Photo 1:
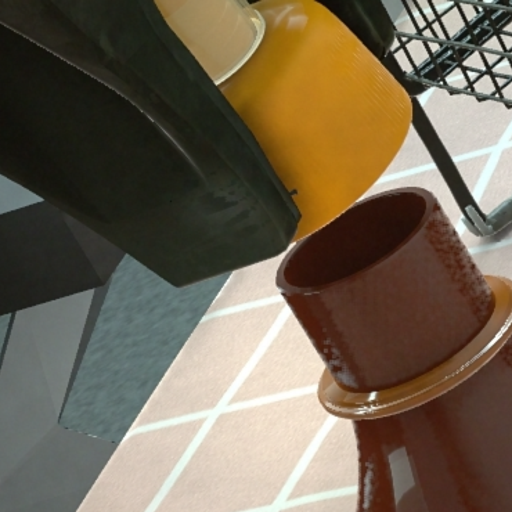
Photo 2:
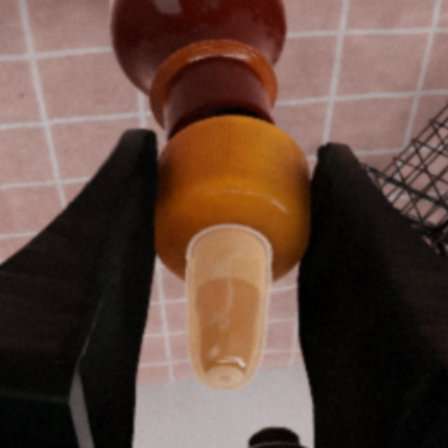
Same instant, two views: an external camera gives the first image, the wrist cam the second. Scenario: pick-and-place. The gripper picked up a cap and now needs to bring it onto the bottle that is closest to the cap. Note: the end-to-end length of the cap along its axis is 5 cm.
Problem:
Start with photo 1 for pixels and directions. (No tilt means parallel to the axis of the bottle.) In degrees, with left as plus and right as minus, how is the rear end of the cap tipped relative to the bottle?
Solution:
+8°
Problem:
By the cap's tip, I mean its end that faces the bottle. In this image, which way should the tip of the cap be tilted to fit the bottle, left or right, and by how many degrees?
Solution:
Left, 8 degrees
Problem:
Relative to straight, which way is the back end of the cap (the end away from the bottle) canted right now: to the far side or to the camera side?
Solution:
Camera side
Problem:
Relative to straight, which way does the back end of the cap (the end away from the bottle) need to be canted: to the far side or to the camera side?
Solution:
Far side
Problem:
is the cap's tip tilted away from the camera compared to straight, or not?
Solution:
yes
